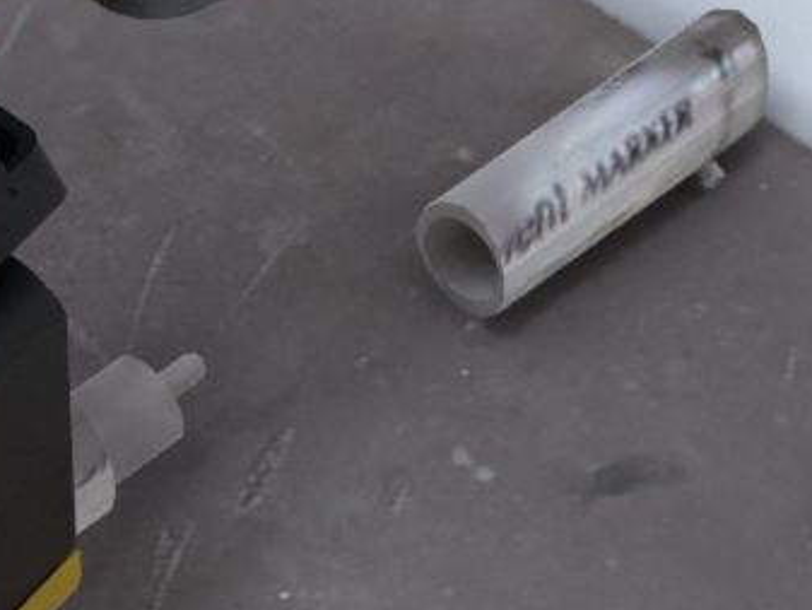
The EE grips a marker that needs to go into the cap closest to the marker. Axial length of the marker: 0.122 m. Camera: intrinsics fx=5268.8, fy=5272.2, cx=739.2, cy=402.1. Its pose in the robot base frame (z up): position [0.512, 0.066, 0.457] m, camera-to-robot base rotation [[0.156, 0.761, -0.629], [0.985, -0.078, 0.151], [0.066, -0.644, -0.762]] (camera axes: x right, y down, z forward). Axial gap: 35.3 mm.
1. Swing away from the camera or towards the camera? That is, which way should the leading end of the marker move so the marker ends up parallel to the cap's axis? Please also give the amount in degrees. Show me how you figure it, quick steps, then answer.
Leading end at x=201, y=360
10 mm back along its center line: x=133, y=409
If it were straight, that would be at x=132, y=408
The difference has a component of 0.0 px towards the camera
At about 3.71 px/mm, that's 0.0 / 3.71 = 0.0 mm
Its tail end leans asin(0.0 / 10) = 0° that way
Answer: 0 degrees
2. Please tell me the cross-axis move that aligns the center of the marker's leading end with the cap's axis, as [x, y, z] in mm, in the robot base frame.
[3.5, 2.7, -6.7]
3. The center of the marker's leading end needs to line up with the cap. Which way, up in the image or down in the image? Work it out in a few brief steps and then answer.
Leading end at x=201, y=360, cap at x=461, y=258
Gap along the axis ≈ 35.3 mm
Pushed straight in, it lands at x=435, y=197
Its miss has a component of 64.5 px up in the image
Scale that way ≈ 8.86 px/mm
Offset = 64.5 / 8.86 = 7.3 mm
Answer: down
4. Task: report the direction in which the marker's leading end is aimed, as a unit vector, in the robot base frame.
[-0.61, 0.80, 0.02]
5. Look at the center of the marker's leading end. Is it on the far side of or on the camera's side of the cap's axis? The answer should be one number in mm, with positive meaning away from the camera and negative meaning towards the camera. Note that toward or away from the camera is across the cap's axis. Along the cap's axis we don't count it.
-3.4
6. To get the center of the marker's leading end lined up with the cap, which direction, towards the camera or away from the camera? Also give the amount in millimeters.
3.4 mm away
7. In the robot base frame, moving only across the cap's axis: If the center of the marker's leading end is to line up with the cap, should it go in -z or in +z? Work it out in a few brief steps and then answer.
Move down in the image ≈ 7.3 mm, along [0.68, 0.51, -0.53]
Move away from the camera ≈ 3.4 mm, along [-0.44, -0.31, -0.85]
z: 7.3 × -0.53 + 3.4 × -0.85 = -6.8 mm
Answer: -z
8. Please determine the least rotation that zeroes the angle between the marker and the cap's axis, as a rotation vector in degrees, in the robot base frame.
[0, 0, -1]
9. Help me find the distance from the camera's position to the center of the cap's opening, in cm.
59.9 cm
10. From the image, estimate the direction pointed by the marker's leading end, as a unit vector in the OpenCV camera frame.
[0.69, -0.54, 0.49]
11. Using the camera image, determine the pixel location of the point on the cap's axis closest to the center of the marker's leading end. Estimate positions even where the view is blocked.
x=229, y=421
